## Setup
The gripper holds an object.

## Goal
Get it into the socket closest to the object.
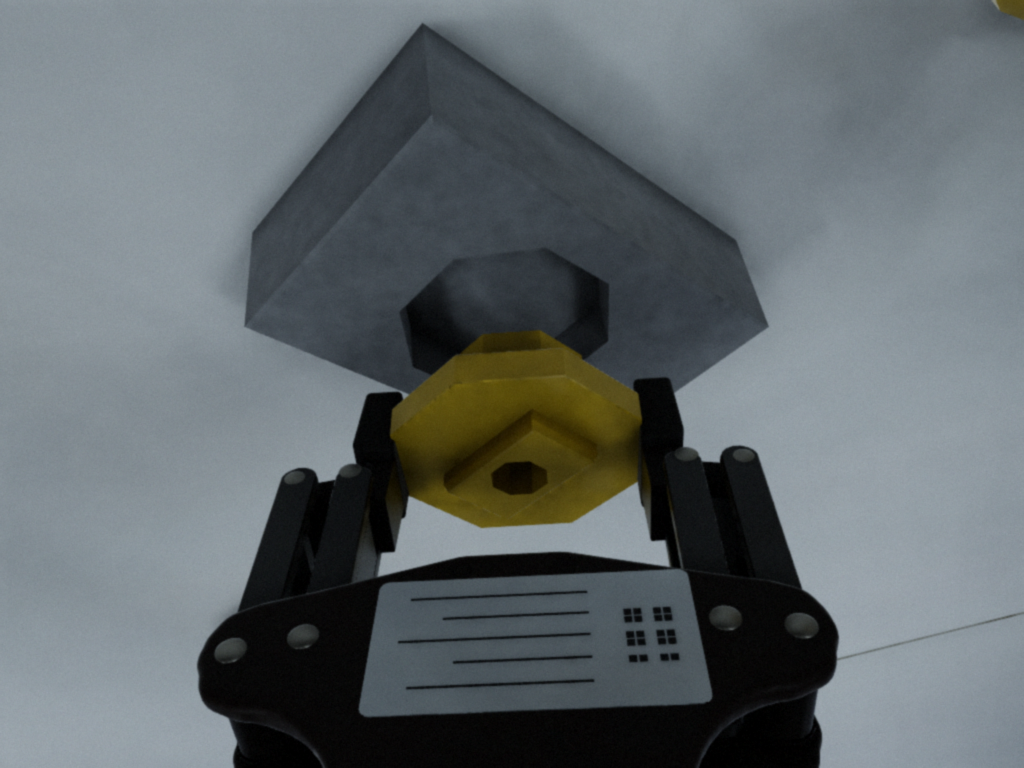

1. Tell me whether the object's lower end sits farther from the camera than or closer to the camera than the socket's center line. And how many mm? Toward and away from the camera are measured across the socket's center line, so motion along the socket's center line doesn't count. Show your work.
Leading end at (516, 377), socket at (507, 327)
Gap along the axis ≈ 16.7 mm
Pushed straight in, it lands at (507, 319)
Its miss has a component of 7.4 px closer to the camera
Scale that way ≈ 2.97 px/mm
Offset = 7.4 / 2.97 = 2.5 mm
Answer: 2.5 mm closer

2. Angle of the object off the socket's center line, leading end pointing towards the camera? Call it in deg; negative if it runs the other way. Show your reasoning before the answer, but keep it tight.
Leading end at (516, 377)
20 mm back along its center line: (518, 451)
If it were straight, that would be at (527, 454)
The difference has a component of 3.4 px closer to the camera
At about 2.8 px/mm, that's 3.4 / 2.8 = 1.2 mm
Its back end leans asin(1.2 / 20) = 3° that way, so its leading end points farther from the camera
Answer: -3

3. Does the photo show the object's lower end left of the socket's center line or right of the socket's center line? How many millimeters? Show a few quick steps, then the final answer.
Leading end at (516, 377), socket at (507, 327)
Gap along the axis ≈ 16.7 mm
Pushed straight in, it lands at (507, 319)
Its miss has a component of 1.3 px right
Scale that way ≈ 4.44 px/mm
Offset = 1.3 / 4.44 = 0.3 mm
Answer: 0.3 mm right

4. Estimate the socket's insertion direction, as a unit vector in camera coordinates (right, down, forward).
[-0.11, -0.78, 0.62]

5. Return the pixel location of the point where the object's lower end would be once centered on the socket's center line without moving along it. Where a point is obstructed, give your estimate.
(516, 384)
